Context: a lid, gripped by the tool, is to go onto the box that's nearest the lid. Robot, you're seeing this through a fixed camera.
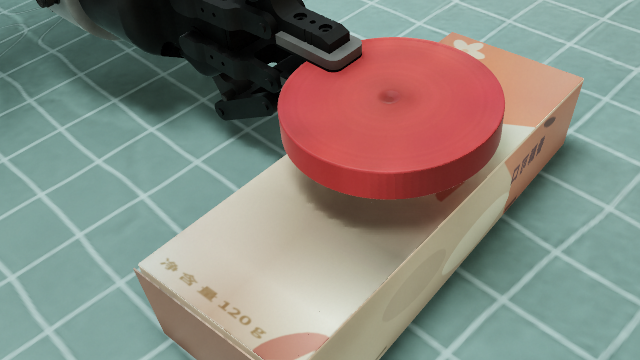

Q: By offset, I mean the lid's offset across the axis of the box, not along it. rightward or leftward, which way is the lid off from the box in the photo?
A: rightward
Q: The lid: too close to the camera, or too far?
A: Too far
